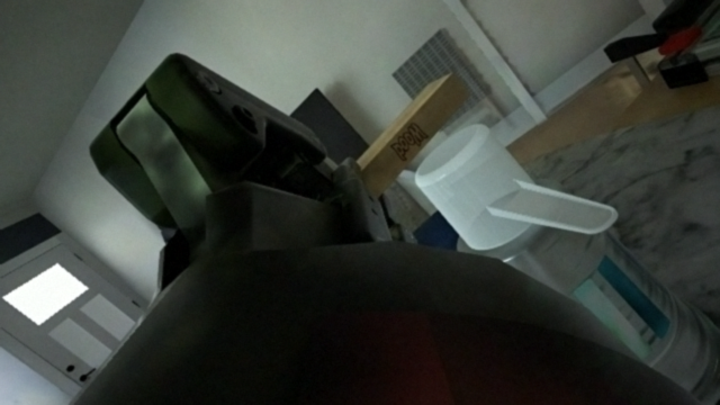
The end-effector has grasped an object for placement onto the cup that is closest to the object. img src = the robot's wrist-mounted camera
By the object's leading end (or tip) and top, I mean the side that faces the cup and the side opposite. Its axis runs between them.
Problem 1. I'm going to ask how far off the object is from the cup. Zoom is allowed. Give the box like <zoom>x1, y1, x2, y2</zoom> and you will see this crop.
<zoom>320, 50, 540, 270</zoom>
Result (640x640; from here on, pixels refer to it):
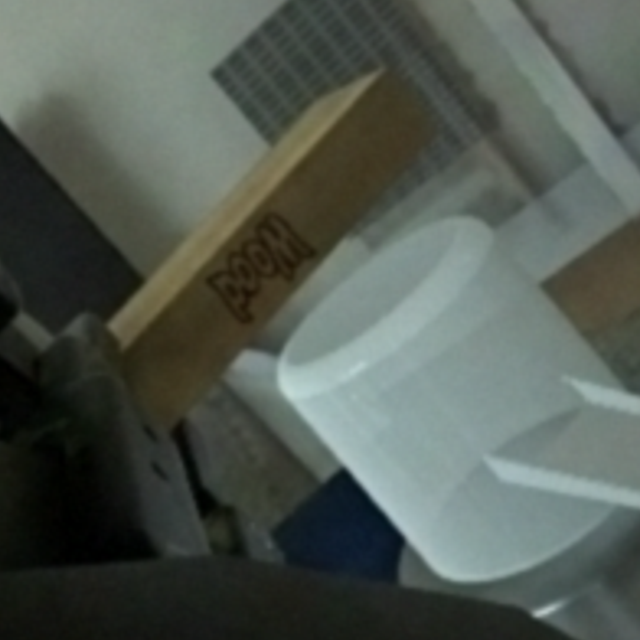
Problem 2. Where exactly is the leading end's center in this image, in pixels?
(268, 291)
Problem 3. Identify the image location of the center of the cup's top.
(367, 293)
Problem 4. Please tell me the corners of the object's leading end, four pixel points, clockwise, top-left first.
(361, 159), (442, 129), (153, 453), (103, 444)
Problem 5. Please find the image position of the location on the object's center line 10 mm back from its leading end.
(230, 248)
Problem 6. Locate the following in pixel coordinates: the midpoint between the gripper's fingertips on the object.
(100, 412)
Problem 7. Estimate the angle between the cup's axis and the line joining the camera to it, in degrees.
75.4°
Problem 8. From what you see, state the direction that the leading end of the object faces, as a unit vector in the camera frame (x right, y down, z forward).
[0.68, 0.68, 0.28]
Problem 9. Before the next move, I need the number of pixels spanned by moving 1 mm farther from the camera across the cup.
1.5
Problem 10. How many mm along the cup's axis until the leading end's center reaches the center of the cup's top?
12 mm
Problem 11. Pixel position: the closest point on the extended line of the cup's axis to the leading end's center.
(322, 240)
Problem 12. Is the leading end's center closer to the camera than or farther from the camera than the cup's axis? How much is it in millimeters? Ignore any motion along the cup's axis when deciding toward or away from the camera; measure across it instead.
Can't tell exactly from this view: probably between 6 mm closer and 4 mm farther. A closer look or another angle would help.
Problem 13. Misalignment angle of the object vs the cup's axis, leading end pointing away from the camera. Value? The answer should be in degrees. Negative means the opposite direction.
4.6
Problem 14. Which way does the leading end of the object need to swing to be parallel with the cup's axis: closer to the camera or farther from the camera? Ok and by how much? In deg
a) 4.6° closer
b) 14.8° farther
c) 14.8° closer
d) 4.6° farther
a
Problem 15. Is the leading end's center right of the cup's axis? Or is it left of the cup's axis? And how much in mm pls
left, 12 mm
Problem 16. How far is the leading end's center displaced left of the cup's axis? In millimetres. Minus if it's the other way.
12
